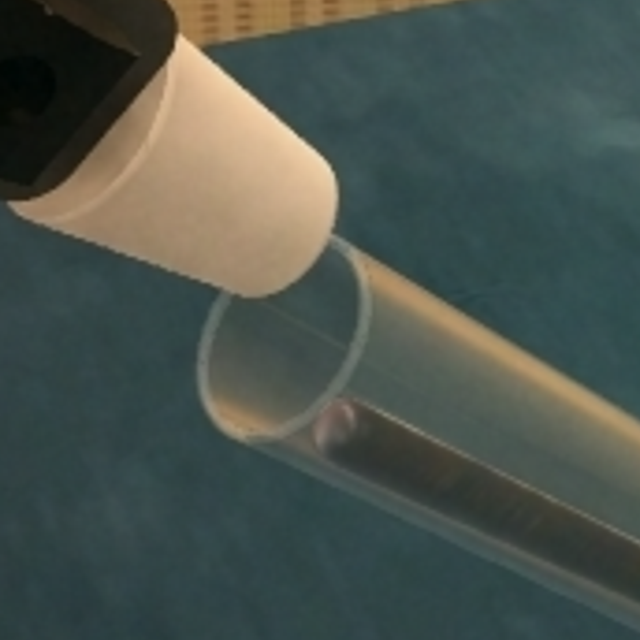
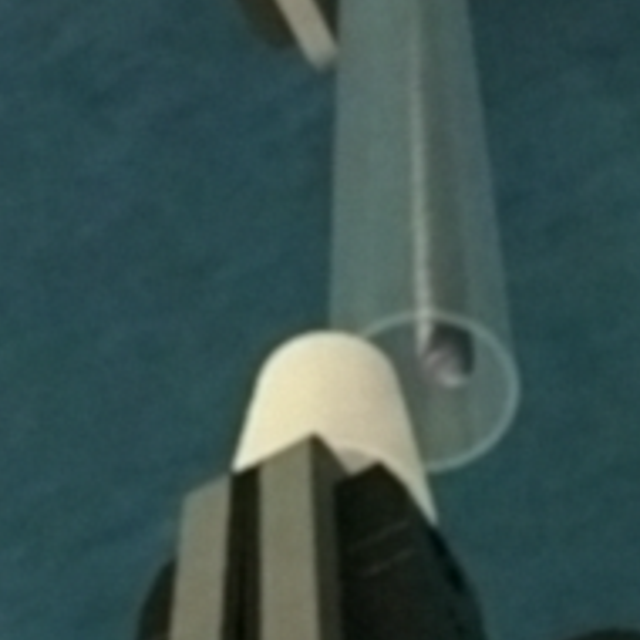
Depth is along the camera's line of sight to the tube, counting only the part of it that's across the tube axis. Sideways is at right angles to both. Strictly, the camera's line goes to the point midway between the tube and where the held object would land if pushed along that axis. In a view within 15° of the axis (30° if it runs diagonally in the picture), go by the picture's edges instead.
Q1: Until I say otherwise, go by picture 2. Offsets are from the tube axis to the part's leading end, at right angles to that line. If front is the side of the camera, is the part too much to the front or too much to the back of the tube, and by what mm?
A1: Too much to the front, 2.1 mm.

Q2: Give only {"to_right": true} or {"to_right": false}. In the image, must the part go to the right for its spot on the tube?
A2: {"to_right": true}
